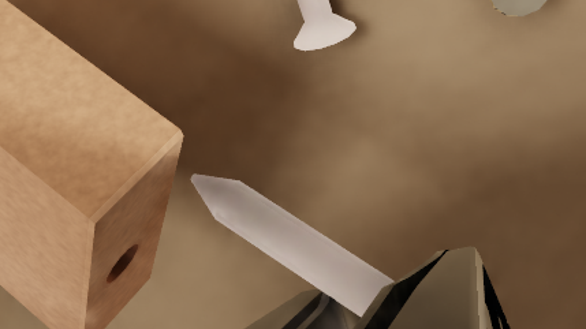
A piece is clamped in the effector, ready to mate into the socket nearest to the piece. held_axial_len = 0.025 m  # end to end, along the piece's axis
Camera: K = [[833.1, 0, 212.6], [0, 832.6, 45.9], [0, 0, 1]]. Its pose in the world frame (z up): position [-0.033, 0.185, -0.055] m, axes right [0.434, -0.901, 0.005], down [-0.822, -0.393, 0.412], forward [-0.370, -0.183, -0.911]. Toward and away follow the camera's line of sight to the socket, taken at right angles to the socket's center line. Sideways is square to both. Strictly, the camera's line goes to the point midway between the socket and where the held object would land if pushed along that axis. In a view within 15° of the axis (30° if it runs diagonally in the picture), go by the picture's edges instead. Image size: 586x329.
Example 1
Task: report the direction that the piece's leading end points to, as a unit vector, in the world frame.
[-0.08, 0.86, -0.51]
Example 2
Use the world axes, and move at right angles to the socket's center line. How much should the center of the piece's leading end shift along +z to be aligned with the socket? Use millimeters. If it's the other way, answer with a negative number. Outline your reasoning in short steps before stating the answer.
Move down in the image ≈ 11.0 mm, along [-0.82, 0.28, 0.50]
Move farther from the camera ≈ 8.7 mm, along [-0.57, -0.40, -0.71]
z: 11.0 × 0.5 + 8.7 × -0.71 = -0.7 mm
Answer: -0.7
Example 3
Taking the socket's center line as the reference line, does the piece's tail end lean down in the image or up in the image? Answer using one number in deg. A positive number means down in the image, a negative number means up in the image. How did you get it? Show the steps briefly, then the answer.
Leading end at (192, 176)
10 mm back along its center line: (279, 234)
If it were straight, that would be at (276, 240)
The difference has a component of 6.3 px up in the image
At about 10.87 px/mm, that's 6.3 / 10.87 = 0.6 mm
Its tail end leans asin(0.6 / 10) = 3° that way, so its leading end points down in the image
Answer: -3
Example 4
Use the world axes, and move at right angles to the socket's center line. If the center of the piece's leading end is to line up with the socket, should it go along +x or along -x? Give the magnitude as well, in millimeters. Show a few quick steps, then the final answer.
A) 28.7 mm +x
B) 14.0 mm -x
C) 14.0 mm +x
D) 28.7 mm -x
Move down in the image ≈ 11.0 mm, along [-0.82, 0.28, 0.50]
Move farther from the camera ≈ 8.7 mm, along [-0.57, -0.40, -0.71]
x: 11.0 × -0.82 + 8.7 × -0.57 = -14.0 mm
Answer: B
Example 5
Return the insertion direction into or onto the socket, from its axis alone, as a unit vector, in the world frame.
[0.00, 0.87, -0.49]
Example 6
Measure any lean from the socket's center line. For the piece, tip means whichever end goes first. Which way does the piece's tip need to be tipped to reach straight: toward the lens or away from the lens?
Toward the lens, by 4°.
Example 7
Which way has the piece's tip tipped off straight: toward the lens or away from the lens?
Away from the lens, by 4°.
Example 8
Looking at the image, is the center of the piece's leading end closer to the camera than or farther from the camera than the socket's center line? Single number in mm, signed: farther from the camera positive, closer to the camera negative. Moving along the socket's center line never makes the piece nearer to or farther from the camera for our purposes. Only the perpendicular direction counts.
-8.7
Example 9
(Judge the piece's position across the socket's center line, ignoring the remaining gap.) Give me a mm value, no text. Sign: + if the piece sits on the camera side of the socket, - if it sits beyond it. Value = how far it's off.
8.7
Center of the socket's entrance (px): (122, 263)
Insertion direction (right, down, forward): [-0.79, -0.55, 0.29]
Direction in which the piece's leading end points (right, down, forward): [-0.81, -0.48, 0.34]
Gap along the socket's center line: 2.3 mm
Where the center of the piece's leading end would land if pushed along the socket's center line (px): (174, 163)
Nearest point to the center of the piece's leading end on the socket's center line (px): (139, 277)
